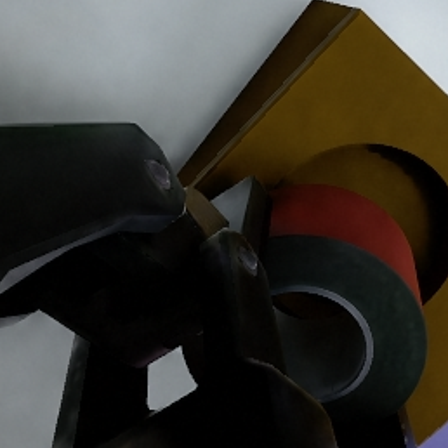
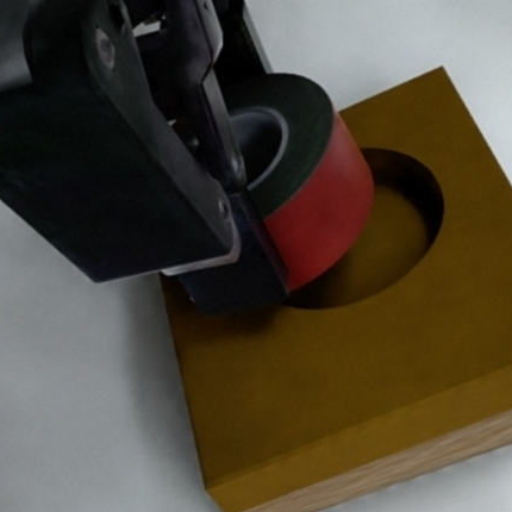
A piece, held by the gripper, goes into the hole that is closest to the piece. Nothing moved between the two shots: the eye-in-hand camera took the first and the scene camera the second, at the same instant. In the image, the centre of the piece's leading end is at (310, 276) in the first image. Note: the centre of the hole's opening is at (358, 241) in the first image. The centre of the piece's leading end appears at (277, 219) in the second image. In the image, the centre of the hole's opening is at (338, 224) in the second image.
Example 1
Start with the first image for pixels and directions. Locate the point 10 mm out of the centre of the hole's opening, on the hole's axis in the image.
(363, 260)
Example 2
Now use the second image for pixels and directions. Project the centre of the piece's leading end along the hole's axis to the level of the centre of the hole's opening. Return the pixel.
(284, 233)
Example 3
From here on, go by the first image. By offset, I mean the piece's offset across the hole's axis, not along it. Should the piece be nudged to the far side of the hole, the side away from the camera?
No
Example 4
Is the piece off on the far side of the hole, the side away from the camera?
Yes
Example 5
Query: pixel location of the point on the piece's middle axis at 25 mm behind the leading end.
(302, 345)
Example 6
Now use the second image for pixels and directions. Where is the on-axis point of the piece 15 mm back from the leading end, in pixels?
(251, 180)
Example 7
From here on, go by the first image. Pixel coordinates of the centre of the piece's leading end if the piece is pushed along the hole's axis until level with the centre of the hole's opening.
(310, 265)
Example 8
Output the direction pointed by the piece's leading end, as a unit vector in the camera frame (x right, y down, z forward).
[0.09, -0.32, 0.94]
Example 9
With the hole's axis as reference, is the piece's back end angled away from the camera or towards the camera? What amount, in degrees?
away, 3.0°
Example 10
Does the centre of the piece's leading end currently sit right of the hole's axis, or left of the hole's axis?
left
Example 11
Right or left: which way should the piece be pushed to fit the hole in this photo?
It should be pushed to the right.
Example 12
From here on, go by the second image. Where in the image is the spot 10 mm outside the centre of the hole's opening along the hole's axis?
(327, 198)
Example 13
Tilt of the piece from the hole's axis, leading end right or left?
right
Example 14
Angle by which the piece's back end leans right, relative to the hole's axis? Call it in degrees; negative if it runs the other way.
-6.5
